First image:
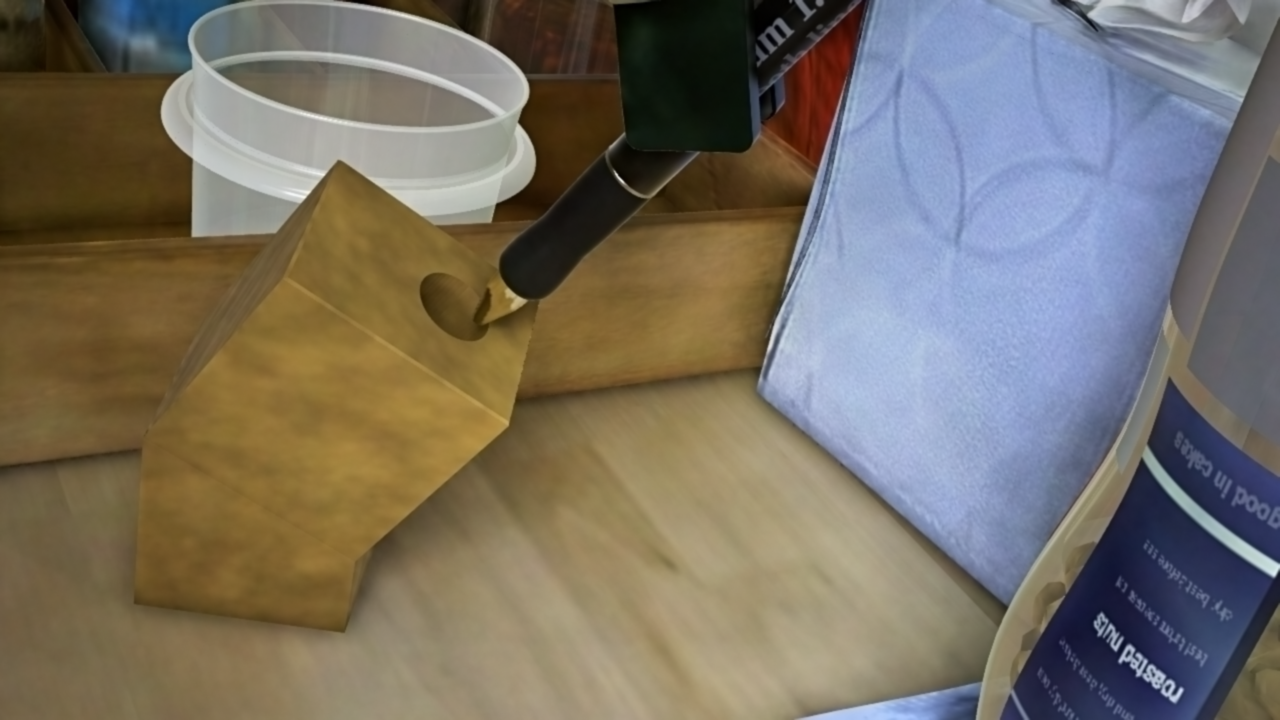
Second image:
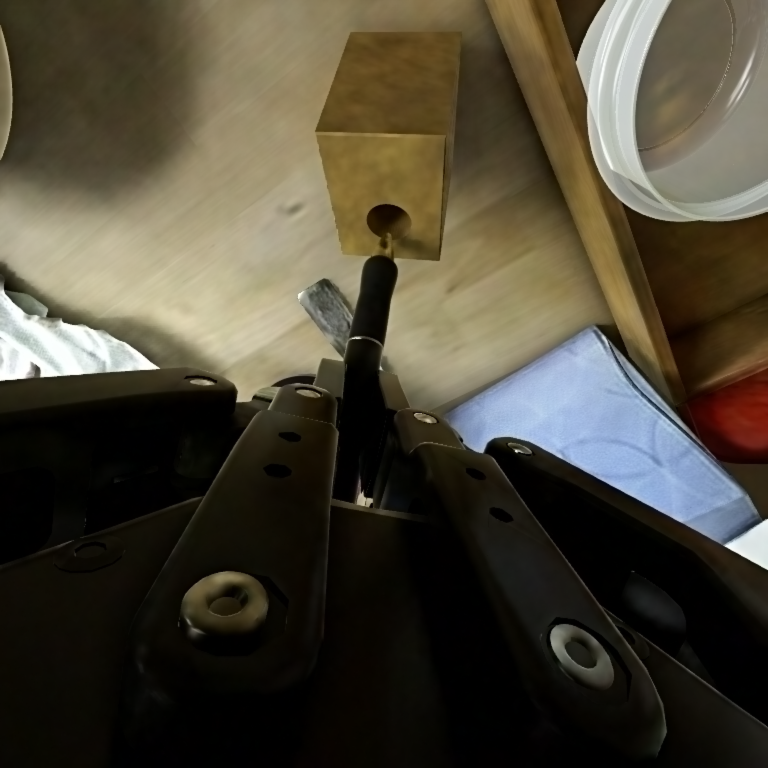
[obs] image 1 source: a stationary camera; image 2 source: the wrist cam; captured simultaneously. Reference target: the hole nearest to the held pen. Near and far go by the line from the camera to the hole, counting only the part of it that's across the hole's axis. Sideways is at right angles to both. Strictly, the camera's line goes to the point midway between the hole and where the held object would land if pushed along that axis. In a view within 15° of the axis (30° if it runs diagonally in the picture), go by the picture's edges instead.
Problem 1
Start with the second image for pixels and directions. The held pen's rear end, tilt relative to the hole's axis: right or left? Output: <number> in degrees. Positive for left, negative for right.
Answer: 0
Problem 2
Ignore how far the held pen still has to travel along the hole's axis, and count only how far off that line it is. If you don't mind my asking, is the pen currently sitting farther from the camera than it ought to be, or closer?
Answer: farther
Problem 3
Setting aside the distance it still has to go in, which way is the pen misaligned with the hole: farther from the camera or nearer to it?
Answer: Farther
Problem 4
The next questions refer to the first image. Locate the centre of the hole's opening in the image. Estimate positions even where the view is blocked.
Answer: [454, 306]
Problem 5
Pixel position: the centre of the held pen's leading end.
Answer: [477, 320]
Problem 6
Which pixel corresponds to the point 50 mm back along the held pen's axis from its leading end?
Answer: [644, 158]
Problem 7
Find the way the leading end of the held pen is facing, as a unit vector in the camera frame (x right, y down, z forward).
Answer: [-0.64, 0.54, 0.55]
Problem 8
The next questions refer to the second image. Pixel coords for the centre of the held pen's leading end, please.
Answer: [387, 235]
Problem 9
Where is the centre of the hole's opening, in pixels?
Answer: [389, 222]
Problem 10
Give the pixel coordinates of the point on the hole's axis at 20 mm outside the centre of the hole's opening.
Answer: [379, 267]
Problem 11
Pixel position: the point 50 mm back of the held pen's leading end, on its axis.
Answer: [363, 356]
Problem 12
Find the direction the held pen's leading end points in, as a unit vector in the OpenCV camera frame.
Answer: [0.15, -0.89, 0.43]
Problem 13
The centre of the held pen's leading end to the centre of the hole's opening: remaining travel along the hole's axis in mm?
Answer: 0.9 mm
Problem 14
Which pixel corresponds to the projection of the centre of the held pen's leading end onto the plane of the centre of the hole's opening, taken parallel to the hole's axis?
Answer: [388, 233]
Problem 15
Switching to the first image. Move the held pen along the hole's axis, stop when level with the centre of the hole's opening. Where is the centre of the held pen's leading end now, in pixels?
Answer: [474, 322]
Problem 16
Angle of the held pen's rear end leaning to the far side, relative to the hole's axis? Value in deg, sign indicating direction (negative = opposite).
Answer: 0
